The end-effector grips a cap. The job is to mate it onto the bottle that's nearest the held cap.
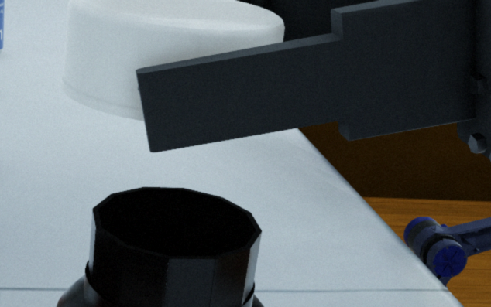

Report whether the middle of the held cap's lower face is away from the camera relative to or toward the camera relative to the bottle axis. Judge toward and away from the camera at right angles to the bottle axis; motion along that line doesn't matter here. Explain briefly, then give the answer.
Leading end at (169, 92), bottle at (176, 219)
Gap along the axis ≈ 33.5 mm
Pushed straight on, it lands at (155, 226)
Its miss has a component of 9.6 px toward the camera
Scale that way ≈ 1.73 px/mm
Offset = 9.6 / 1.73 = 5.5 mm
So: Toward
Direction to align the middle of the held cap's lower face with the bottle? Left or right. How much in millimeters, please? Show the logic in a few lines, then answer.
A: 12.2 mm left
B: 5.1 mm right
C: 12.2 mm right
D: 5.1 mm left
Leading end at (169, 92), bottle at (176, 219)
Gap along the axis ≈ 33.5 mm
Pushed straight on, it lands at (155, 226)
Its miss has a component of 20.8 px left
Scale that way ≈ 4.11 px/mm
Offset = 20.8 / 4.11 = 5.1 mm
So: B
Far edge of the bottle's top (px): (179, 187)
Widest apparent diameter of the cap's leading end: 215 px
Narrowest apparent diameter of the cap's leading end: 56 px
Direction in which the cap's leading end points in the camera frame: [-0.11, 0.93, 0.36]
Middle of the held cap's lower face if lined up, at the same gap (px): (192, 88)
